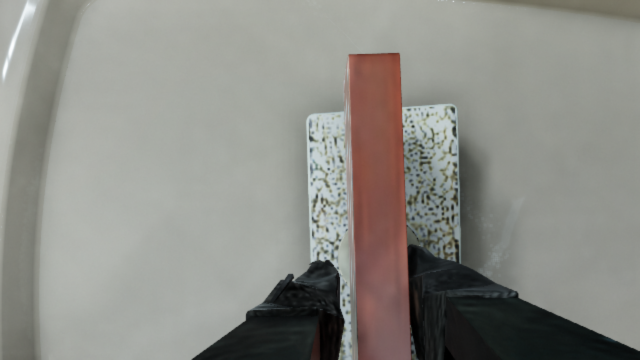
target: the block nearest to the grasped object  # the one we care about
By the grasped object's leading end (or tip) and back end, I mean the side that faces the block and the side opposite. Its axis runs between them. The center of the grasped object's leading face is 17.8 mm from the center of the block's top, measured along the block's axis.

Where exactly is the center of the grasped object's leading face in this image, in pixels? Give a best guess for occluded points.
[370, 252]

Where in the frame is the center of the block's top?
[384, 252]

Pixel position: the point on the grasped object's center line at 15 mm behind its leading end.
[376, 254]

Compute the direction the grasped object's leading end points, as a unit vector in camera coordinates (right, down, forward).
[0.00, 0.08, 1.00]

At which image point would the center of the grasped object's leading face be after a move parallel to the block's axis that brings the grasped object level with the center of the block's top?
[365, 251]

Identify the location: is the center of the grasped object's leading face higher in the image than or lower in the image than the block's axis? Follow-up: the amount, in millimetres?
0.2 mm higher

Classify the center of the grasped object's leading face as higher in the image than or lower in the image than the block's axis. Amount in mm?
0.2 mm higher

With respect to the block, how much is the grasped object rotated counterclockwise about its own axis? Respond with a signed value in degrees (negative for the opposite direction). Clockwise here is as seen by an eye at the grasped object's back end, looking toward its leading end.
1

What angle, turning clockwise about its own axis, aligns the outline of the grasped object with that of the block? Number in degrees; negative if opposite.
1

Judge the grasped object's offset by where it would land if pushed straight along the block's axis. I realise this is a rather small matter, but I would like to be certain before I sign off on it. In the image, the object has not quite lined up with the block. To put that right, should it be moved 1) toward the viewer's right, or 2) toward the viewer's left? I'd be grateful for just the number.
1

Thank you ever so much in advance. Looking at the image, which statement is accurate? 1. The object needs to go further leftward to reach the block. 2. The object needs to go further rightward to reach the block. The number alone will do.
2
